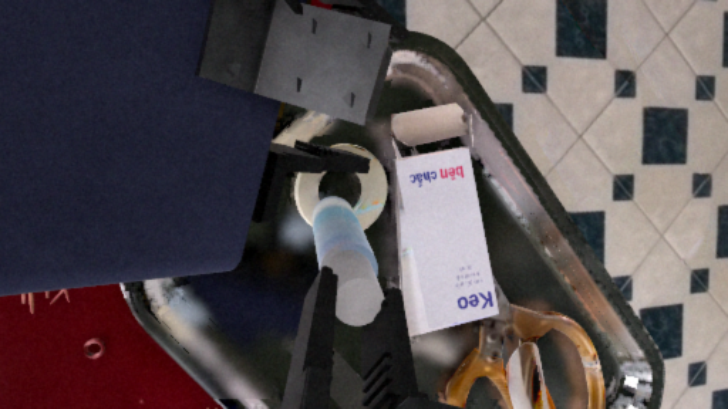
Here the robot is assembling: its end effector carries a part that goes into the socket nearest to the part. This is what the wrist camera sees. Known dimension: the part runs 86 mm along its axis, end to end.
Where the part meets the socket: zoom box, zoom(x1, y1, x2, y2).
zoom(210, 120, 410, 320)
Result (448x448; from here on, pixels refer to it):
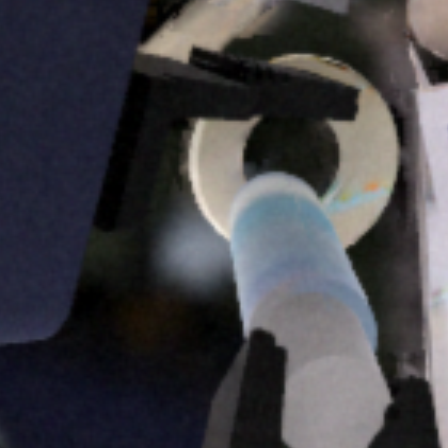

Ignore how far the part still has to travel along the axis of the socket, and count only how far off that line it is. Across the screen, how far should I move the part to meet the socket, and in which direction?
7 mm to the right

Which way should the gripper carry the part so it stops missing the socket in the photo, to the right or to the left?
It should carry it to the right.

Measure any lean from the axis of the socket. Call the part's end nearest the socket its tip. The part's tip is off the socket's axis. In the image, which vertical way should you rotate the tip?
Down

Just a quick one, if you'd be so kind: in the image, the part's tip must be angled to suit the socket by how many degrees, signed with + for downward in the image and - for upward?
+13°

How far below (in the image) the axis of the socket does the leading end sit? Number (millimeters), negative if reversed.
+13

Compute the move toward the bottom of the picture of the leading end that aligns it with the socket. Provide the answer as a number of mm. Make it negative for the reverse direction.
-13

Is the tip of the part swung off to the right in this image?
Yes.
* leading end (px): (275, 218)
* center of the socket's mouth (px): (300, 159)
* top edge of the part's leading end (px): (276, 172)
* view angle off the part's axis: 19 deg
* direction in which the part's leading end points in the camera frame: [-0.16, -0.28, 0.94]

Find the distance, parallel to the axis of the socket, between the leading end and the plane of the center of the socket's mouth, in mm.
Hard to tell from nearly end-on: probably 0 to 12 mm. A look from the side would help.
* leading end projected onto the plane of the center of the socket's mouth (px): (270, 215)
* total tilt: 14 deg
